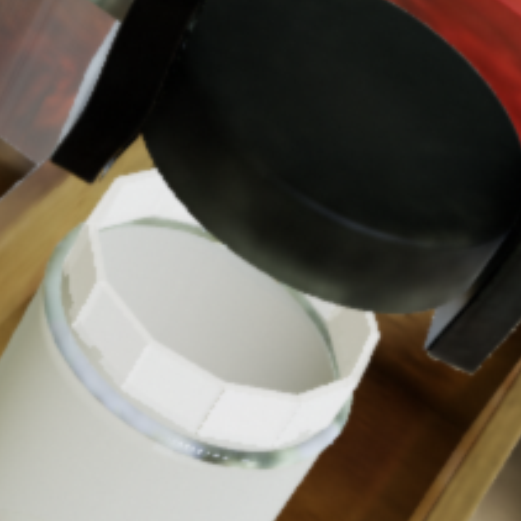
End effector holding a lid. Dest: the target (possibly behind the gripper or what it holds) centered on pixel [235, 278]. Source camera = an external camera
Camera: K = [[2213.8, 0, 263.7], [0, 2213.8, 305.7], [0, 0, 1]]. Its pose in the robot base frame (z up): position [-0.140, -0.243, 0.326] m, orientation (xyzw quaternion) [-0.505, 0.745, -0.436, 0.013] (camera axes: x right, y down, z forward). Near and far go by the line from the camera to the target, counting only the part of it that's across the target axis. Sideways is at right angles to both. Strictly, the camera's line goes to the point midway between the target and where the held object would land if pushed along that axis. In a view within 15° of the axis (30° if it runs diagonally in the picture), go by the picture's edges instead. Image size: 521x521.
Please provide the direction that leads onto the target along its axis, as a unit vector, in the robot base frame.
[0.00, 0.00, -1.00]
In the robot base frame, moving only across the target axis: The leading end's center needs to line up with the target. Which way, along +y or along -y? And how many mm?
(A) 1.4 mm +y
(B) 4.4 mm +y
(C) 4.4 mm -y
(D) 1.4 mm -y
C
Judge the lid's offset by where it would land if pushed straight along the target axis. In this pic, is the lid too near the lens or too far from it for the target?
Too near
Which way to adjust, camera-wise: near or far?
Far.
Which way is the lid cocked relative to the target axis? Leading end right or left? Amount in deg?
Left, 0.8 degrees
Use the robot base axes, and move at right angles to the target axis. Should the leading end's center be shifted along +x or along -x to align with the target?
+x
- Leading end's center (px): [313, 168]
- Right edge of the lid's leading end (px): [478, 273]
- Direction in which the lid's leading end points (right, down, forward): [-0.43, 0.65, 0.62]
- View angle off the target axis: 52.0 degrees
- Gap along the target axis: 27.0 mm
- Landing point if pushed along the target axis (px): [227, 306]
